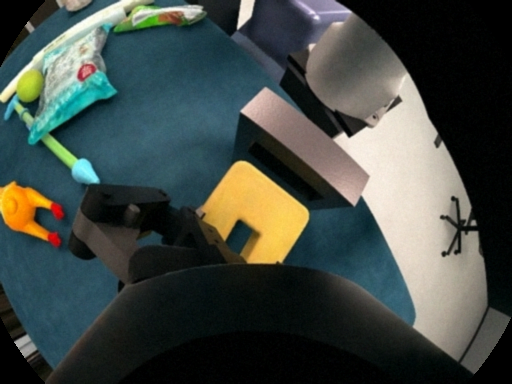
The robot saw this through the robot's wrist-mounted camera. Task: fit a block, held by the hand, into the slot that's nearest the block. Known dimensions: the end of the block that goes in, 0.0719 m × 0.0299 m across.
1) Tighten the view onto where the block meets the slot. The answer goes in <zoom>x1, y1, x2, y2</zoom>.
<zoom>190, 100, 360, 270</zoom>
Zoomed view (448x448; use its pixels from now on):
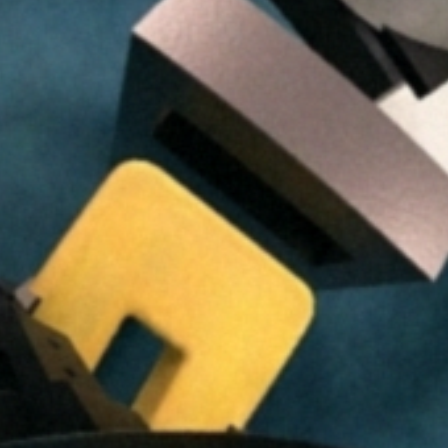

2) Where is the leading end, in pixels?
(220, 229)

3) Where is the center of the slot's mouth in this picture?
(248, 192)

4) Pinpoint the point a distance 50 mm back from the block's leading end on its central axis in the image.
(122, 364)

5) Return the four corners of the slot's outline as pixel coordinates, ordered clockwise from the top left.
(163, 101), (357, 259), (314, 267), (150, 135)

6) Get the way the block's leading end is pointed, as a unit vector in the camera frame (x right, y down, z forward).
[0.58, -0.80, 0.16]

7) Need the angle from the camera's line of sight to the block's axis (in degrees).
76°

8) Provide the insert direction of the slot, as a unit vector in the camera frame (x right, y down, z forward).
[0.60, -0.78, 0.20]

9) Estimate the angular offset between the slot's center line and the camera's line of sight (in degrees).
69°

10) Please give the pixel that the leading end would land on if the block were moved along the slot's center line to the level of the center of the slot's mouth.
(247, 192)

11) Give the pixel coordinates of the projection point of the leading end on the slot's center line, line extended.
(220, 229)

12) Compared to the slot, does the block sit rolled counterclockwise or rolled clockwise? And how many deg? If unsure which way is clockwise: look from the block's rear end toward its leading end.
clockwise, 4°

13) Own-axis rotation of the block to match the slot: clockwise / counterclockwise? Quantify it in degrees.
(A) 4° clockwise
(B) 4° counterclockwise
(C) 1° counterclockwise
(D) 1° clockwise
B

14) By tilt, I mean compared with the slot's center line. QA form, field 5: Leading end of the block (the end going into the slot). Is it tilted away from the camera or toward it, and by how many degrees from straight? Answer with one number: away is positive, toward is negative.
-2°

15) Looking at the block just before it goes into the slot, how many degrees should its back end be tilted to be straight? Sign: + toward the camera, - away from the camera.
+2°

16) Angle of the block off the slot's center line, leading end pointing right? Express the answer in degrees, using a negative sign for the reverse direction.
-1

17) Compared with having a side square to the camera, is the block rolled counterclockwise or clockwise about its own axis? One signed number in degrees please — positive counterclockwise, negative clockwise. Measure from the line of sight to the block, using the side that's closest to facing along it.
-11

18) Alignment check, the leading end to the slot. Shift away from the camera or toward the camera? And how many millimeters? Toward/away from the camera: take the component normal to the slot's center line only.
Unclear from this view: probably between 6.0 mm toward and 4.0 mm away. A closer look or another angle would help.
